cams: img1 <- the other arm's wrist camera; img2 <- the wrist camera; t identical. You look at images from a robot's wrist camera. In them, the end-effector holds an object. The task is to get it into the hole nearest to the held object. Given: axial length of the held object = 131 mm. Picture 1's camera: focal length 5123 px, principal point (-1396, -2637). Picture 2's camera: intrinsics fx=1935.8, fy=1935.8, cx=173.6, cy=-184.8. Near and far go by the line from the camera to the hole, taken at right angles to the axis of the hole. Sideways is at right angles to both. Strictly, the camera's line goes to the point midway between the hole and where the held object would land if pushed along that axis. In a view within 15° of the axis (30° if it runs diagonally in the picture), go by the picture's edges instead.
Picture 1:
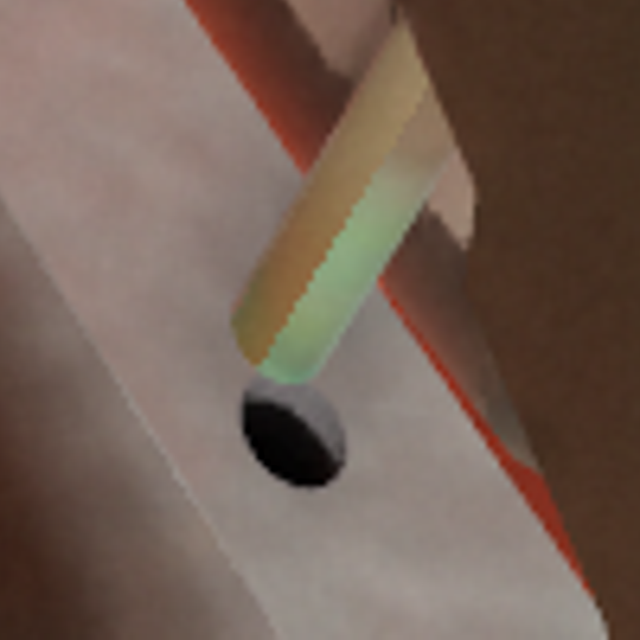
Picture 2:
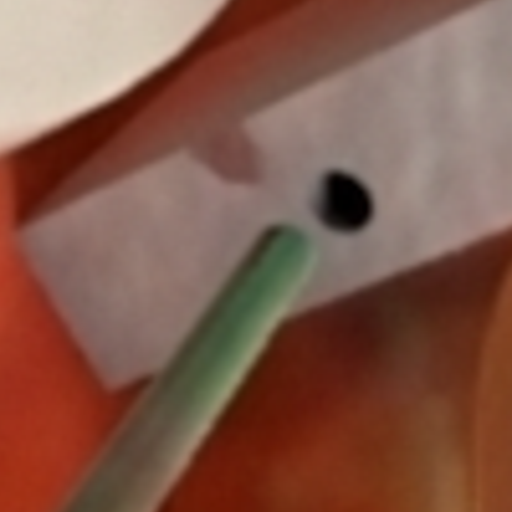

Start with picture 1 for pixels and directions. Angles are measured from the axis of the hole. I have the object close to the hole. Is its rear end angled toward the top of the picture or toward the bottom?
Bottom
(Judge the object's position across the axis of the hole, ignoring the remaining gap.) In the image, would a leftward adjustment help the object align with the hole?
No
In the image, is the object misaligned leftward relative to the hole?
Yes
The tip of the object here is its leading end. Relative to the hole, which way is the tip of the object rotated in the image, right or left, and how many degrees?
Right, 3 degrees
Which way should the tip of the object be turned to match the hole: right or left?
Left
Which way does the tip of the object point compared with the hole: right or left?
Right
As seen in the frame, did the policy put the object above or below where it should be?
Above
